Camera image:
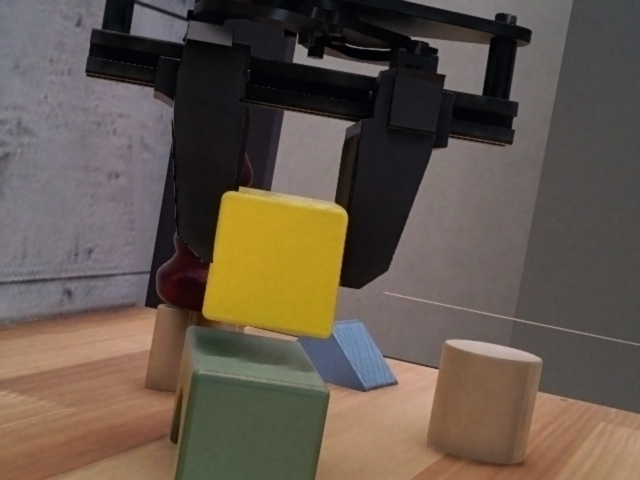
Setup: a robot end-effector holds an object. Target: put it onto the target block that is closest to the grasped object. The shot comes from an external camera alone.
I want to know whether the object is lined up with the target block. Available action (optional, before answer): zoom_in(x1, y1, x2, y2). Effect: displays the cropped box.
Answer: zoom_in(130, 140, 430, 440)
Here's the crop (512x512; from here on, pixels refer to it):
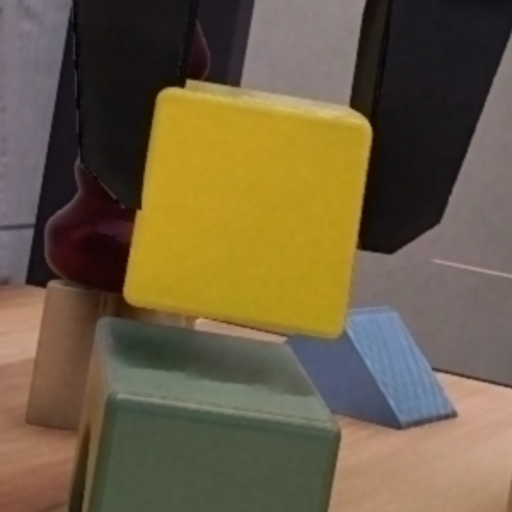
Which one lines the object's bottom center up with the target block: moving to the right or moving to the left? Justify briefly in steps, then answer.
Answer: Bottom at (235, 307), target block at (210, 364)
Gap along the axis ≈ 8.3 mm
Pushed straight on, it lands at (225, 366)
Its miss has a component of 15.8 px to the right
Scale that way ≈ 7.3 px/mm
Offset = 15.8 / 7.3 = 2.2 mm
Answer: Left
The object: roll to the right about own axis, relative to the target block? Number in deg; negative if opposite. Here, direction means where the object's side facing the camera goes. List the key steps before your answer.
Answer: Across its bottom, its midline runs from (129, 289) to (341, 324)
Matched to the target block, that would run from (129, 291) to (340, 322)
So it's rolled about 7° to the left
Answer: -7
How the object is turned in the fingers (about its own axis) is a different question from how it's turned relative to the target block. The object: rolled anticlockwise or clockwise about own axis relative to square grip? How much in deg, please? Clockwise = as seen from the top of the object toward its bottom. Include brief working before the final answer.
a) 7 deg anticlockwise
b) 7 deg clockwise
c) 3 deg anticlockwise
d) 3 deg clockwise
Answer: Across its bottom, its midline runs from (129, 289) to (341, 324)
Square in the fingers, that would run from (129, 291) to (340, 322)
So it's rolled about 7° clockwise
Answer: b
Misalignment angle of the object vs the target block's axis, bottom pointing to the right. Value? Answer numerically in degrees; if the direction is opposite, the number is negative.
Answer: 0
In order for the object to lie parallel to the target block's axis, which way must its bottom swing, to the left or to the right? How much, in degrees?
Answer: 0 deg
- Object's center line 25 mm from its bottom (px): (265, 127)
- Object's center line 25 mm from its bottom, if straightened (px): (266, 127)
